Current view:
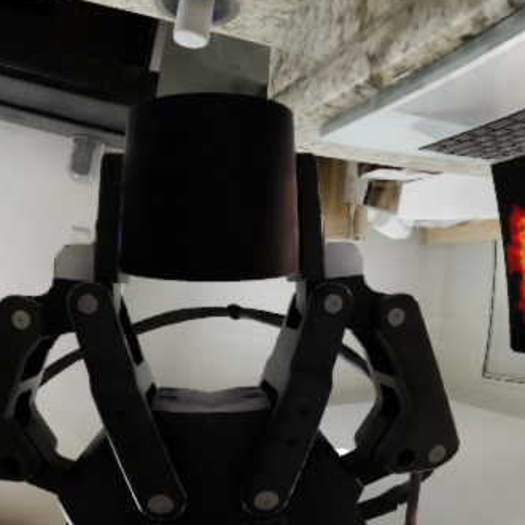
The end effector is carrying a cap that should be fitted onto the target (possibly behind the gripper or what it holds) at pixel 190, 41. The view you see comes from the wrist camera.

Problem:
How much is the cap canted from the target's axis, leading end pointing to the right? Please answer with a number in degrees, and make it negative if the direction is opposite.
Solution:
-6
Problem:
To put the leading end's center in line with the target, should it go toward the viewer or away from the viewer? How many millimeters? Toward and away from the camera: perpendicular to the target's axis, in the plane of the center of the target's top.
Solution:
toward, 1.0 mm
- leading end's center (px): (210, 119)
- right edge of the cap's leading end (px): (290, 121)
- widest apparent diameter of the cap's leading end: 166 px
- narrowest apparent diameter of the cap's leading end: 47 px
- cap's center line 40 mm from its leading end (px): (208, 250)
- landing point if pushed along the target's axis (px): (219, 46)
